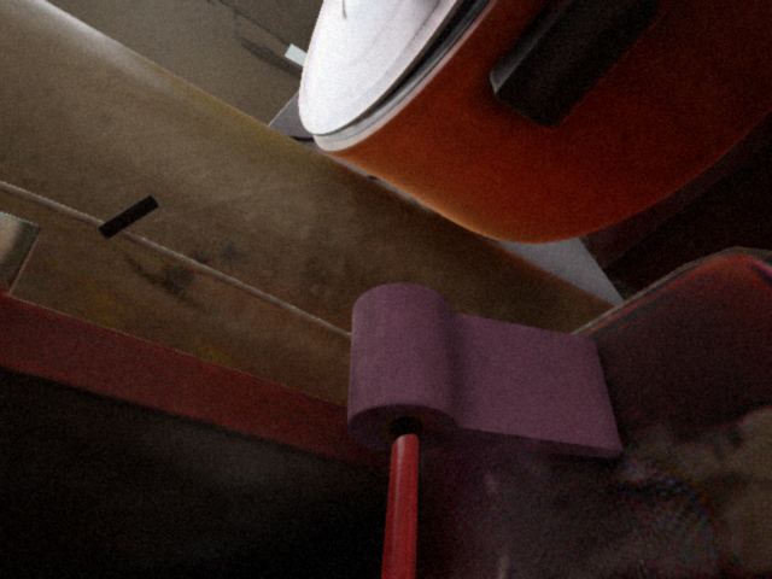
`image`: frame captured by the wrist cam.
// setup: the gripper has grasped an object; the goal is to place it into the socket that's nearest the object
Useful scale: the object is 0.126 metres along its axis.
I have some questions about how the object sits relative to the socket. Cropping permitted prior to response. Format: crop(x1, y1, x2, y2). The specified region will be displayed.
crop(220, 249, 550, 579)
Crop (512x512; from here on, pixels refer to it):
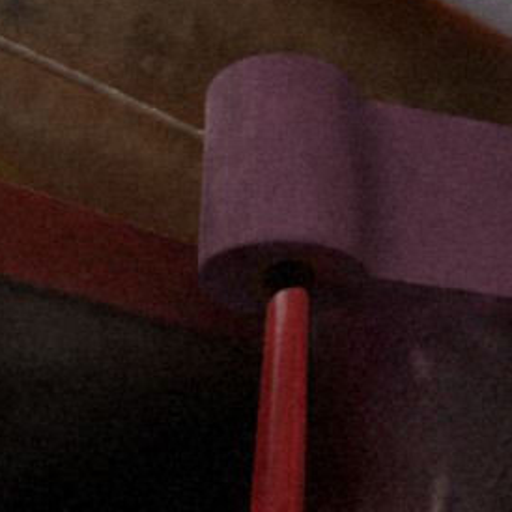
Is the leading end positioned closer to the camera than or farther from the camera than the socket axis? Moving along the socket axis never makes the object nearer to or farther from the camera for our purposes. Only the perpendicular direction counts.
Closer
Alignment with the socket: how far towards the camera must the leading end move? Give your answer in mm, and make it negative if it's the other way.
-10.7
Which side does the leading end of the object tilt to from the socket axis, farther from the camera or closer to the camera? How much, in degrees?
Farther, 8 deg
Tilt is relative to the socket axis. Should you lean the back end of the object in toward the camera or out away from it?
away
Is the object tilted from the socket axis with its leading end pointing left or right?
Right
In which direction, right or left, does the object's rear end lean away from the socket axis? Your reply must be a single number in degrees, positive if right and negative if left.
-3
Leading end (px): x=287, y=303
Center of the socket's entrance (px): x=283, y=281
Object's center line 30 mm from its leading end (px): x=279, y=471
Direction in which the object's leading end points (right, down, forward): [0.06, -0.68, 0.73]
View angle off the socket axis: 64 deg
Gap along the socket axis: 9.5 mm
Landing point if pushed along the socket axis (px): x=286, y=256
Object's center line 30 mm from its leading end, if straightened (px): x=289, y=481
